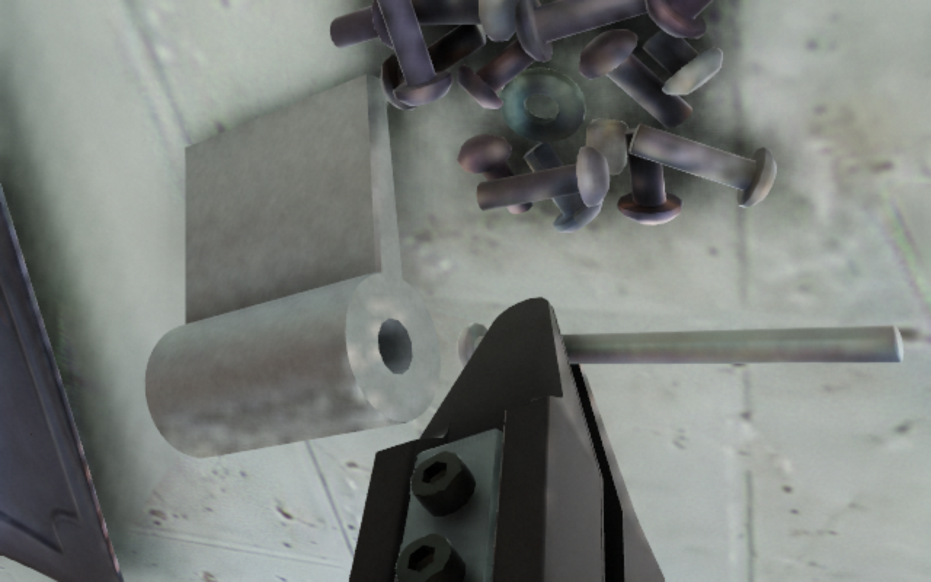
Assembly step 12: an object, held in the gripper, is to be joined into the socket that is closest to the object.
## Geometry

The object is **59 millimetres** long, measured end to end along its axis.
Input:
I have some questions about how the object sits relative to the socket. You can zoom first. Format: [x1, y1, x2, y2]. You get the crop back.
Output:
[220, 112, 690, 582]
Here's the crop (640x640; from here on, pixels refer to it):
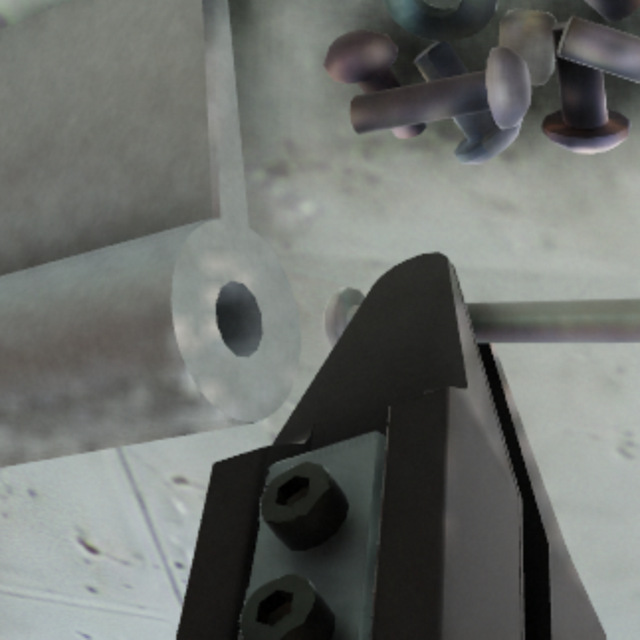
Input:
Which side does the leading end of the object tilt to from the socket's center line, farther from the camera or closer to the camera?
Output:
Farther
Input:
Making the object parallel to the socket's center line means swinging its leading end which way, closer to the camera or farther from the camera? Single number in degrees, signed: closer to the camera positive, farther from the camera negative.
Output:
10.2
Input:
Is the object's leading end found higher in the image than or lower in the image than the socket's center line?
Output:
Lower
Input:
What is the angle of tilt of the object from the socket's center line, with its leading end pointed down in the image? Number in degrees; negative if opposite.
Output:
-7.8
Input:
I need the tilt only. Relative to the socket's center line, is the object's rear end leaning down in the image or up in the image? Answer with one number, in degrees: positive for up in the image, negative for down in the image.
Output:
-7.8
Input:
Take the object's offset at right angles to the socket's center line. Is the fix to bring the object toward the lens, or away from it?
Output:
Away from the lens, 2.9 mm.
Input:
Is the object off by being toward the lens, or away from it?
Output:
Toward the lens, 2.9 mm.
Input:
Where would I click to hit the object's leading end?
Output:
[335, 321]
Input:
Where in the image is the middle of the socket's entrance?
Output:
[239, 319]
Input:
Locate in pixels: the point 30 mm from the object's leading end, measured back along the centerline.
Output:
[588, 316]
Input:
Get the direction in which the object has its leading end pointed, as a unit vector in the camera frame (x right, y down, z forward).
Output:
[-0.73, 0.05, 0.68]
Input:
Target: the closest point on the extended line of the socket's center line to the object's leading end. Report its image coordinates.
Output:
[345, 295]
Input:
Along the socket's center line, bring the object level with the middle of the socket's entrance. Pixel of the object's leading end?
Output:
[228, 344]
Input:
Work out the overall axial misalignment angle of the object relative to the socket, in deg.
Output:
12.9°
